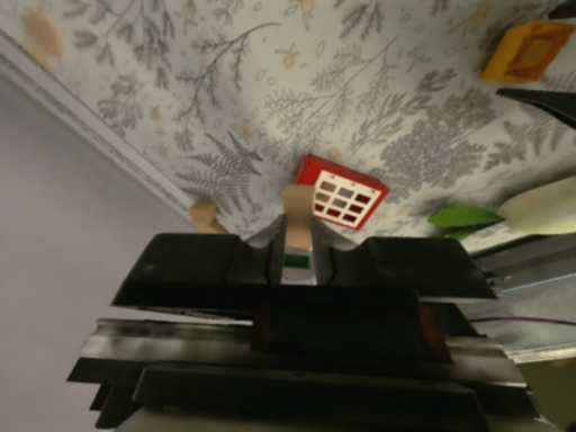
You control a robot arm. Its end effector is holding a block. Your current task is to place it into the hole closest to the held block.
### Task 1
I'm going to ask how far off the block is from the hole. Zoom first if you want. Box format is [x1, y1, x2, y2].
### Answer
[230, 130, 390, 290]
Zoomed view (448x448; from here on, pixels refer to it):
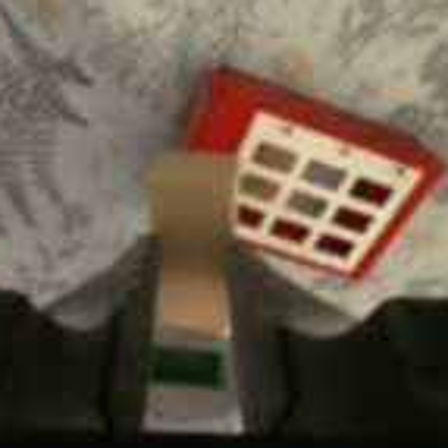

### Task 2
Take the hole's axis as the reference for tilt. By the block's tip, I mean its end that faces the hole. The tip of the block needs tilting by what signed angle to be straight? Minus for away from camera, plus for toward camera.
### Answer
+15°

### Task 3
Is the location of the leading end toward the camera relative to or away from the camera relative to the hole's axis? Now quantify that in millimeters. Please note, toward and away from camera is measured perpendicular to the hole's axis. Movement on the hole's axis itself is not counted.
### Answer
toward, 4.7 mm

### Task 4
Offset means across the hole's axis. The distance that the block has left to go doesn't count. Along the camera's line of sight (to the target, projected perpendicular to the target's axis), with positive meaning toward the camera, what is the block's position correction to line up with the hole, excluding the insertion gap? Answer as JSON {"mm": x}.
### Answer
{"mm": -4.7}

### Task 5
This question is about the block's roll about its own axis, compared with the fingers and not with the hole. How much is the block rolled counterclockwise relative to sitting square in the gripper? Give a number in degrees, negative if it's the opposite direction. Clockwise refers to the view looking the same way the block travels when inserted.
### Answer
-10

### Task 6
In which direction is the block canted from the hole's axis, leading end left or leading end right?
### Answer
right
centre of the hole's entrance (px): x=186, y=366
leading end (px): x=197, y=314
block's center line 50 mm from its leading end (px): x=195, y=227
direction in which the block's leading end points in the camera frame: [0.07, 0.67, 0.74]
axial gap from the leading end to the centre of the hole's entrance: 36.9 mm
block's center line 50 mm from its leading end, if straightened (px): x=216, y=206
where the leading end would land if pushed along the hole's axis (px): x=186, y=375
